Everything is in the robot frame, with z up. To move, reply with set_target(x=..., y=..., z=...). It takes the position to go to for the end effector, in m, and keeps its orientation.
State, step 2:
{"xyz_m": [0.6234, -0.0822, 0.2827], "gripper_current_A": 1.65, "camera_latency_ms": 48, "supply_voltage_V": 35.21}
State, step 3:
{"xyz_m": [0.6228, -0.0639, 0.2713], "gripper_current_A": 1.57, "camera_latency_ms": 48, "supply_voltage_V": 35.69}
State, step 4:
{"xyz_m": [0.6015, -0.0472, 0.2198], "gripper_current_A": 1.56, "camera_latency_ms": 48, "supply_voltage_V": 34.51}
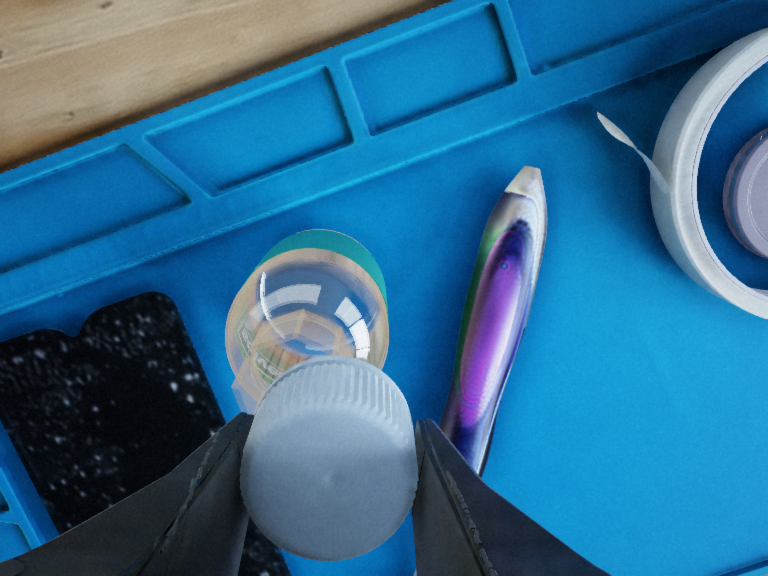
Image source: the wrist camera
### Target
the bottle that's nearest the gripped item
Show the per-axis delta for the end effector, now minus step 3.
[-0.0213, 0.0167, -0.0515]
